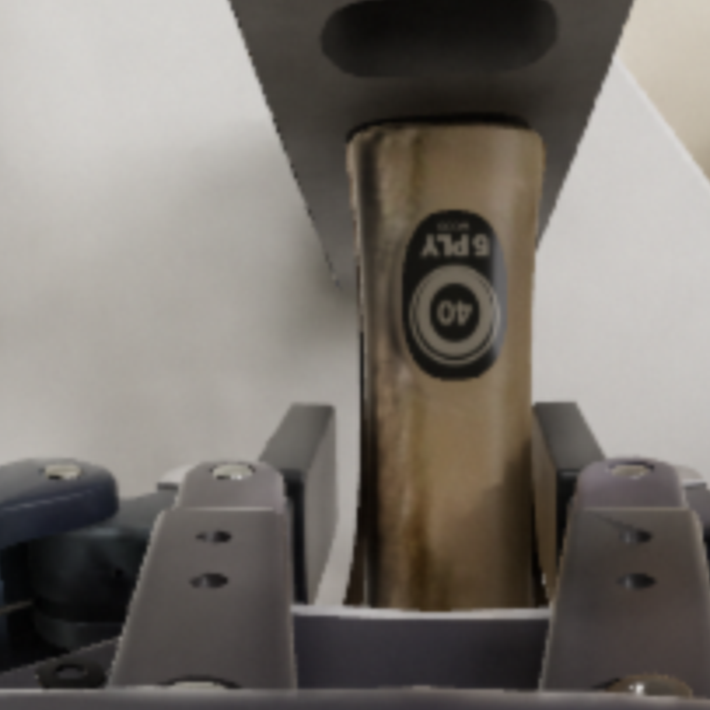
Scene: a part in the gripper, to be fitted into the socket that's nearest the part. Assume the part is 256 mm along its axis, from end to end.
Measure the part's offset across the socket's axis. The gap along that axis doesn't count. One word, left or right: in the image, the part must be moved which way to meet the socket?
left
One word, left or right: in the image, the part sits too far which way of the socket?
right
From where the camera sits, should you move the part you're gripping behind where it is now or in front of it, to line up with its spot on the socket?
Behind
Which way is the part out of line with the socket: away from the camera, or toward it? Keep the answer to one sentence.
It is out of line toward the camera.
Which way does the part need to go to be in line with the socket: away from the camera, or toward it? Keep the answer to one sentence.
It needs to go away from the camera.
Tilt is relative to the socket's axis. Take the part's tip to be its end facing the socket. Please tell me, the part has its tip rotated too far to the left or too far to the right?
Too far to the right.
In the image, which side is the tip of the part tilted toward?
Right
